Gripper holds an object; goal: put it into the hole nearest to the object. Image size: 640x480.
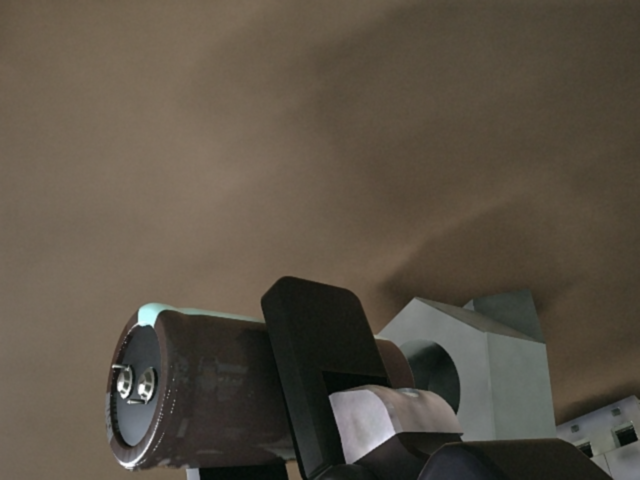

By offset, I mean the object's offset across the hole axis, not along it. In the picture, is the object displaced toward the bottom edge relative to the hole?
Yes
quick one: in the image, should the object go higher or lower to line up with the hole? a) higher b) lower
a
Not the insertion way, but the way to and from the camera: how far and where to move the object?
13.3 mm farther from the camera
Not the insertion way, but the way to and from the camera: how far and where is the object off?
13.3 mm too close to the camera
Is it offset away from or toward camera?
Toward
